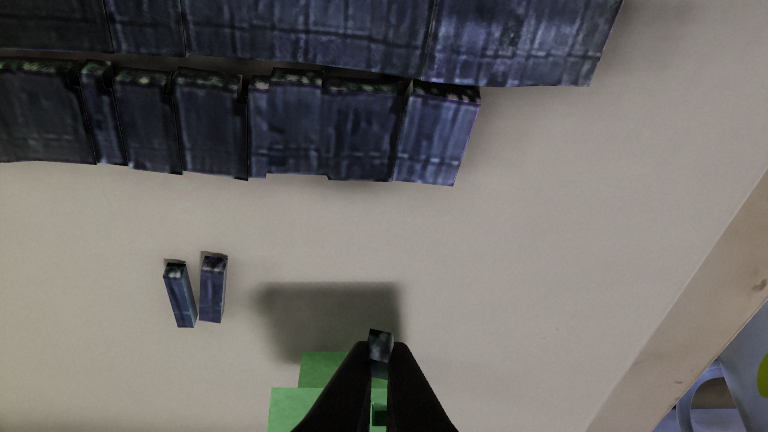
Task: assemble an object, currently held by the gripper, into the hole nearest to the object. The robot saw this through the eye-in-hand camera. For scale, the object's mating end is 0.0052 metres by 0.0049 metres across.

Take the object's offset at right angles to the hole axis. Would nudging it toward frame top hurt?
Yes
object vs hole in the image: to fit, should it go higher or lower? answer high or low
low
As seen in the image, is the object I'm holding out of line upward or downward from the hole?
upward
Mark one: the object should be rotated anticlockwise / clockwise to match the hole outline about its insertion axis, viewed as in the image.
anticlockwise
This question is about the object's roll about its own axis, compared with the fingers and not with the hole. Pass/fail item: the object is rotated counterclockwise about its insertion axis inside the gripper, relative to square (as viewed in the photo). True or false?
False
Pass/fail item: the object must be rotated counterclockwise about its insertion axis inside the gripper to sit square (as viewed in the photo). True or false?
True
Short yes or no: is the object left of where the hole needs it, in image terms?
No
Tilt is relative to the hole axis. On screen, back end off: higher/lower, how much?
Lower, 5°
